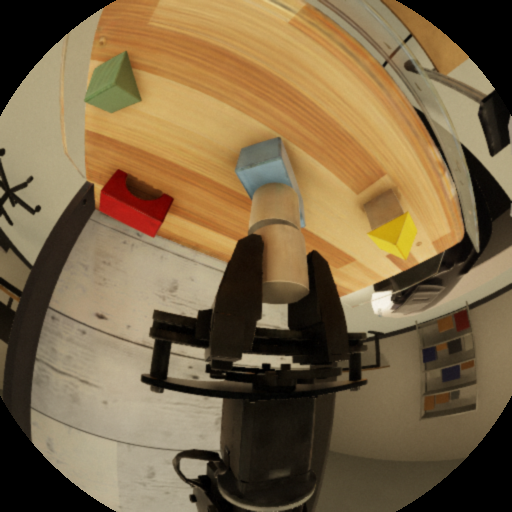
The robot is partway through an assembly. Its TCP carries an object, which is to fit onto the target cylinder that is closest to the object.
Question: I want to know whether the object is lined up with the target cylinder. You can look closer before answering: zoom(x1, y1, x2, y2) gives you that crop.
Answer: zoom(210, 180, 350, 320)
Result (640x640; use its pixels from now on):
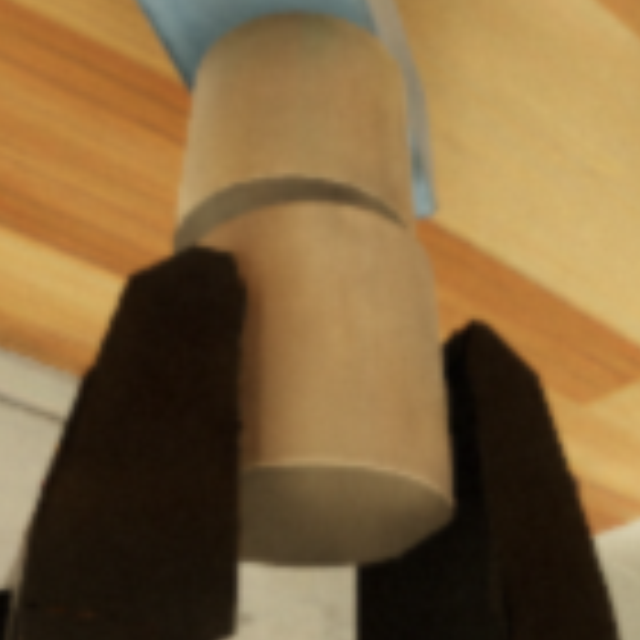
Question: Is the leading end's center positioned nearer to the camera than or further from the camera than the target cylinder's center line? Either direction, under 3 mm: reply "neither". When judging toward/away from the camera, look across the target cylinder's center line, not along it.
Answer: neither
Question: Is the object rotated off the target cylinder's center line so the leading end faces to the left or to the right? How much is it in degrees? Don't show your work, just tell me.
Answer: 2° left
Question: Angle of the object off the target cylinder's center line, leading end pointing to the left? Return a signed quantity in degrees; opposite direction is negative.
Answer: 2
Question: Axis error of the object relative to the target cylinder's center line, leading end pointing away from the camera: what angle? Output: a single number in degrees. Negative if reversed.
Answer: 0
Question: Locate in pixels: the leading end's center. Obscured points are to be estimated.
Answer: [309, 281]
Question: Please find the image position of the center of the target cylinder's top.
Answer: [294, 260]
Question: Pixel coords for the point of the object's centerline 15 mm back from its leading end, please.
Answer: [310, 396]
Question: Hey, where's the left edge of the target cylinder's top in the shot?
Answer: [171, 256]
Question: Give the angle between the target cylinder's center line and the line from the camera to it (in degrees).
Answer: 52
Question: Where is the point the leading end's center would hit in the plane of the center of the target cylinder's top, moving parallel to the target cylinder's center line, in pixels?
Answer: [309, 259]
